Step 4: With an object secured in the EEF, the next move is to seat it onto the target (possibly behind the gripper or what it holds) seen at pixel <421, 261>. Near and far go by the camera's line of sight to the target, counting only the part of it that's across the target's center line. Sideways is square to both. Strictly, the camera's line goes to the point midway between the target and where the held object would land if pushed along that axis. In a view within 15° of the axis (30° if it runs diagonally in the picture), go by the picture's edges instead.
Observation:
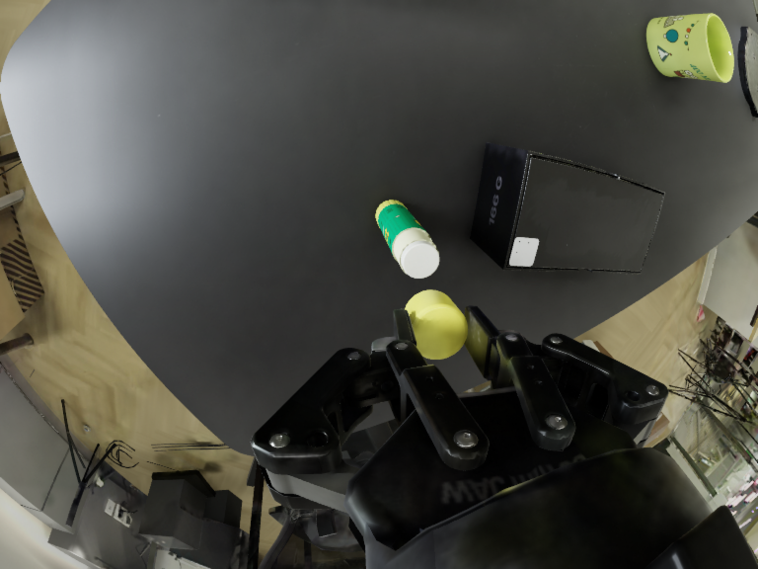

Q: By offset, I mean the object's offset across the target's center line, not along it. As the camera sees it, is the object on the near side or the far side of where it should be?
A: the far side
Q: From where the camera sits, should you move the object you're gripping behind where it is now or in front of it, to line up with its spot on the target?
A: In front
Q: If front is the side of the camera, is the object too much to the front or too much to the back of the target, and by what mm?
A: Too much to the back, 16.0 mm.
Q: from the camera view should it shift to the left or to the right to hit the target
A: to the right
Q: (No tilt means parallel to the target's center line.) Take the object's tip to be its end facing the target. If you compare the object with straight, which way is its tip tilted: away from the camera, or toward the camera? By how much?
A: Away from the camera, 16 degrees
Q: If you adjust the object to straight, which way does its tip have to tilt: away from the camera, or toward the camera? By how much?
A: Toward the camera, 16 degrees
